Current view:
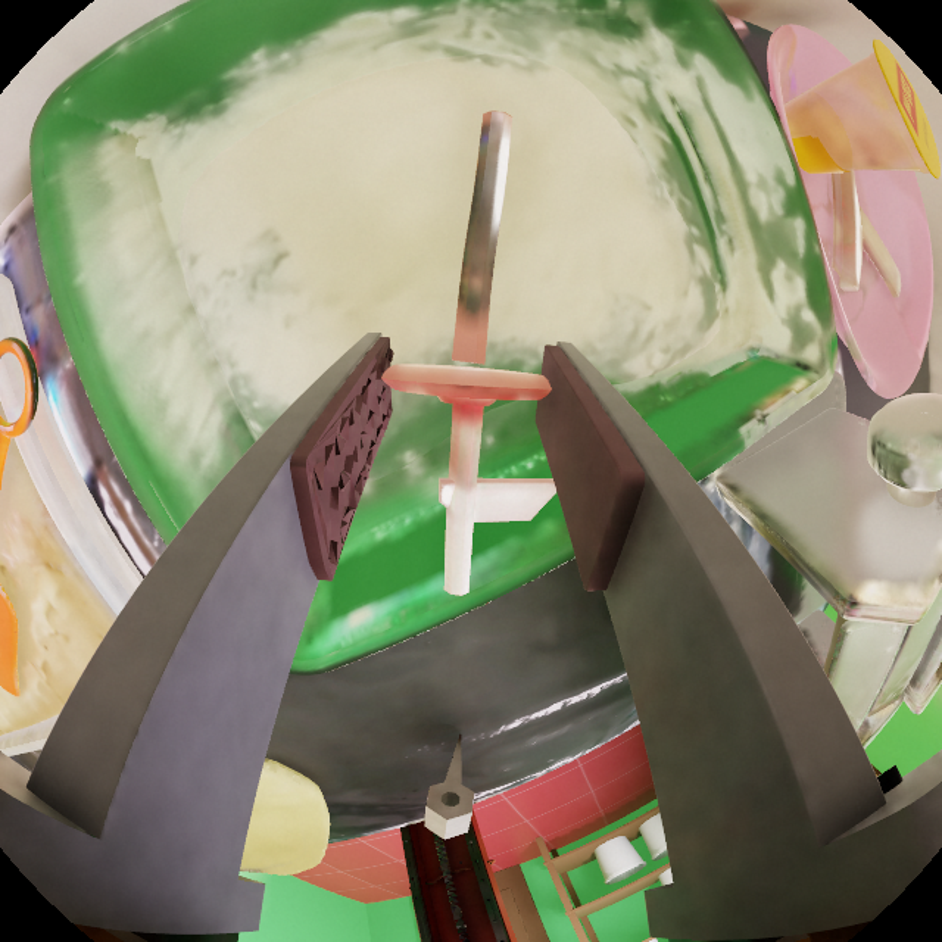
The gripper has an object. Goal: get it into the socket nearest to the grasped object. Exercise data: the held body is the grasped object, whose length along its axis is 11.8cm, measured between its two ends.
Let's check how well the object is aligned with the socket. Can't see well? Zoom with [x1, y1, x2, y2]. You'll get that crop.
[170, 432, 680, 942]
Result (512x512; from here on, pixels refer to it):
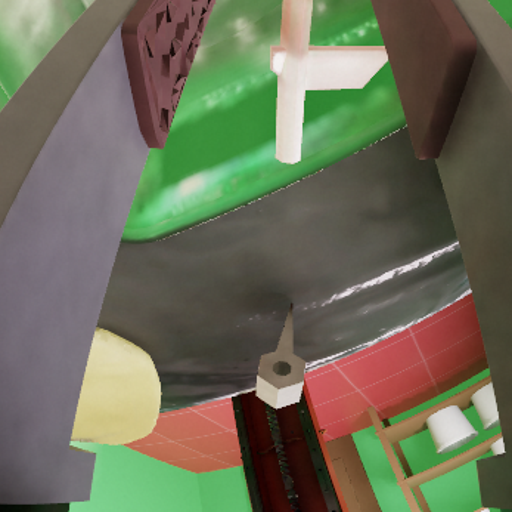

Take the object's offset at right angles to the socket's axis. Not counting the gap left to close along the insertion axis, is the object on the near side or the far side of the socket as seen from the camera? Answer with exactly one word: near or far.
near

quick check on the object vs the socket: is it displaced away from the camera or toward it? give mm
toward the camera, 5 mm

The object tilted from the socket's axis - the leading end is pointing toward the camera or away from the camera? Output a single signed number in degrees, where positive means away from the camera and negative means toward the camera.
0.9

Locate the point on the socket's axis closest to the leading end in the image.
[309, 149]

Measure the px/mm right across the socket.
2.3

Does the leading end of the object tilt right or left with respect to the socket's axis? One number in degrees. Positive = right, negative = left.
0.9

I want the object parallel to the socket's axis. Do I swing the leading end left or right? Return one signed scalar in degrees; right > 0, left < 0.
-0.9

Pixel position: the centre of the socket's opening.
[281, 368]

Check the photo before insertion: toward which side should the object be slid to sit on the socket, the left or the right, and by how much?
The right, 6 mm

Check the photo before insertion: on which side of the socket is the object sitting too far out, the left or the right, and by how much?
The left, 6 mm

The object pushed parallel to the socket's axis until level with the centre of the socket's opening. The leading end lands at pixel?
[268, 376]

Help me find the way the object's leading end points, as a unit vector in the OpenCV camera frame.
[-0.08, 0.96, 0.28]

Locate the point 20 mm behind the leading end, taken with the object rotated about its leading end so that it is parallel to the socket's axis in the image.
[294, 87]

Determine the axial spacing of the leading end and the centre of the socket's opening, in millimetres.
118 mm

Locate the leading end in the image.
[287, 157]

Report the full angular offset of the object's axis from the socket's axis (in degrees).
1.3°
